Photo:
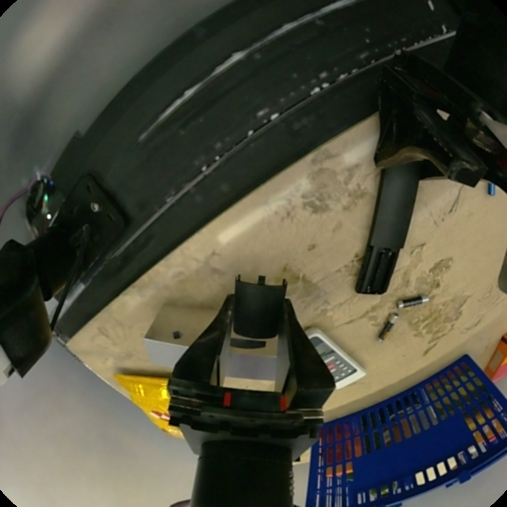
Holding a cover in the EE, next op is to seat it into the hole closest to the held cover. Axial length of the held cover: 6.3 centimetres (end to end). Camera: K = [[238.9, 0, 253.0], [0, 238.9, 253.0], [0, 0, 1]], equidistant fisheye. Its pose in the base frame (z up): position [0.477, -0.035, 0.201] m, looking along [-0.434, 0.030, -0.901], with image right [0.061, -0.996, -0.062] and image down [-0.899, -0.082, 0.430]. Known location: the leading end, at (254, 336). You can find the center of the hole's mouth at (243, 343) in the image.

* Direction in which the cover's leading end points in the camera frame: [-0.08, 0.89, 0.45]
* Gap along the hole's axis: 20.4 mm
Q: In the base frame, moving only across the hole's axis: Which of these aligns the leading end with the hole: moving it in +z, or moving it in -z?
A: -z
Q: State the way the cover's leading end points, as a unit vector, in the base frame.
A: [-1.00, 0.02, -0.02]
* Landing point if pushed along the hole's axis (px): (253, 351)
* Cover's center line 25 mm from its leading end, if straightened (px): (256, 314)
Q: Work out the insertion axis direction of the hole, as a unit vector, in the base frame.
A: [-1.00, 0.00, 0.00]
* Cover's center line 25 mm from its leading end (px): (257, 314)
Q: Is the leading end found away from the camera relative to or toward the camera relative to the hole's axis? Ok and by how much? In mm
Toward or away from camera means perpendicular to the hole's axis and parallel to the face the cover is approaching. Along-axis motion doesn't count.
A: Toward, 9.1 mm
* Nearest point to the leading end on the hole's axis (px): (244, 328)
